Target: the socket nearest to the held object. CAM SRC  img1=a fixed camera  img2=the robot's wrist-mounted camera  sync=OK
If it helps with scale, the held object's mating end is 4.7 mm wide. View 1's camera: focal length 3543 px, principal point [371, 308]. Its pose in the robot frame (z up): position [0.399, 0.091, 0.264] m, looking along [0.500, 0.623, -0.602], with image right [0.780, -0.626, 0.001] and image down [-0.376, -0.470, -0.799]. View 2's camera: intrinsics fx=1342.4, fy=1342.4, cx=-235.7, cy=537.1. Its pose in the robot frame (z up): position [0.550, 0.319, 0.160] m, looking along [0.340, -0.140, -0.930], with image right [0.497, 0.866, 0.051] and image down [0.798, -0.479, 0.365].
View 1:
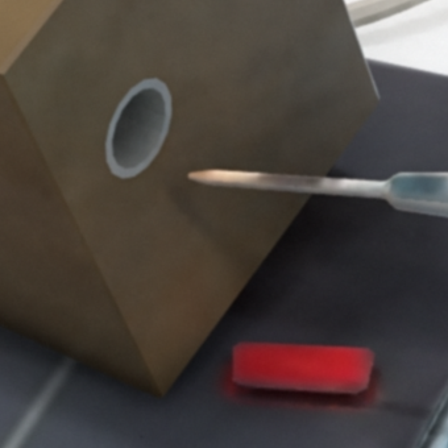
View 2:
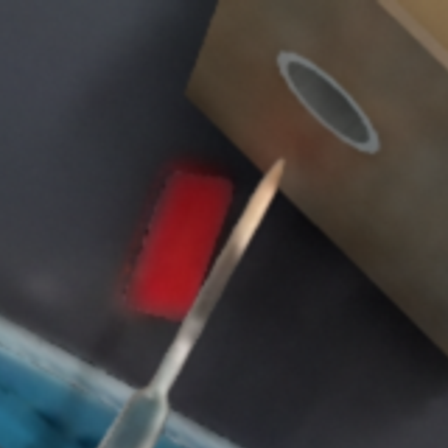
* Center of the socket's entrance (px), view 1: [139, 128]
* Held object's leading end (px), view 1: [188, 175]
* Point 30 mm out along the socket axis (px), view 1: [357, 219]
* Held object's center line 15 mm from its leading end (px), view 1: [313, 184]
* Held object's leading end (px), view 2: [283, 159]
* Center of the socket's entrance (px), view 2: [327, 102]
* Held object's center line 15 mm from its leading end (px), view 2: [202, 308]
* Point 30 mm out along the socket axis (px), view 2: [64, 352]
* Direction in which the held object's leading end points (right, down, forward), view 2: [0.43, -0.88, -0.18]
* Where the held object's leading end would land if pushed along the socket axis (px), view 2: [317, 126]
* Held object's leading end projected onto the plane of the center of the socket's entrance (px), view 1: [160, 164]
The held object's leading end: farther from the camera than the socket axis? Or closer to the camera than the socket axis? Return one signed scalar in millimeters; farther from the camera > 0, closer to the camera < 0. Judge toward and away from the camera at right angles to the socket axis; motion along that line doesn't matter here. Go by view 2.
8
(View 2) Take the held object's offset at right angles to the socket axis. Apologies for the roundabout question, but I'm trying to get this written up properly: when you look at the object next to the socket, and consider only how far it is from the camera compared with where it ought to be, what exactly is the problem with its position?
It's too far from the camera
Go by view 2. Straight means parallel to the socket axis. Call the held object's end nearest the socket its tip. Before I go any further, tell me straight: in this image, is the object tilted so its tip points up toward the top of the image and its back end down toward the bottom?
Yes
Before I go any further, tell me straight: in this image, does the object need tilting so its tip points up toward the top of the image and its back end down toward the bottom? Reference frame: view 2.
No
